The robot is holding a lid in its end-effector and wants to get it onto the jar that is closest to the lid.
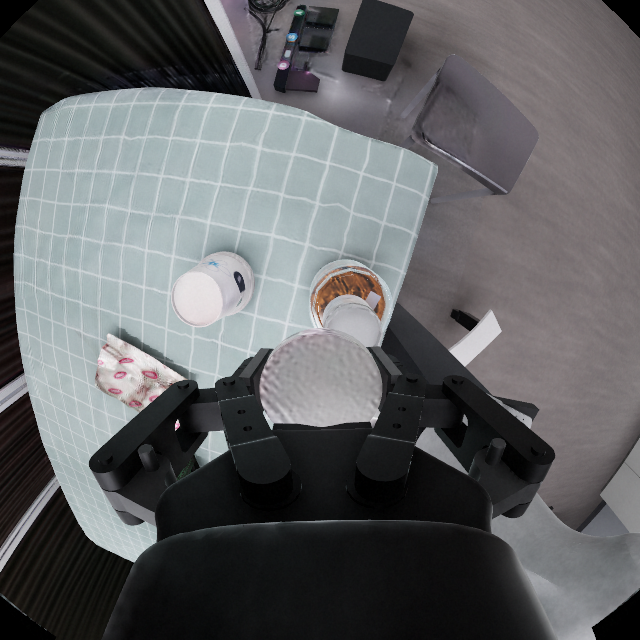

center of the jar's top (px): [353, 335]
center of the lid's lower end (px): [320, 383]
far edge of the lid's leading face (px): [332, 430]
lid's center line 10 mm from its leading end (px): [320, 393]
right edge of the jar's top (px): [382, 328]
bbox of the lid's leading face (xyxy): [263, 328, 378, 431]
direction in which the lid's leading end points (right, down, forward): [-0.01, -0.22, 0.97]
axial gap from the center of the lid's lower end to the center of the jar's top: 101.1 mm
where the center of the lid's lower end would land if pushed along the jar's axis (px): [317, 319]
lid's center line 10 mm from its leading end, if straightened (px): [321, 395]
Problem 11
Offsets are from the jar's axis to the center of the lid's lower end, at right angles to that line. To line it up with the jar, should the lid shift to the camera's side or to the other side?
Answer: the other side
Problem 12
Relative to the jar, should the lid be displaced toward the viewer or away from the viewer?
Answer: Away from the viewer
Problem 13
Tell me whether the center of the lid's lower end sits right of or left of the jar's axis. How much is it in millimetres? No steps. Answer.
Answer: 25.2 mm left
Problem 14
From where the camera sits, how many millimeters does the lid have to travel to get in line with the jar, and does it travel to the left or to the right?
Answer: 25.2 mm, to the right
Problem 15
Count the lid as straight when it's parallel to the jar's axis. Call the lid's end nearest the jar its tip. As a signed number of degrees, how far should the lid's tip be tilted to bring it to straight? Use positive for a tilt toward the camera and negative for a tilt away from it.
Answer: +5°
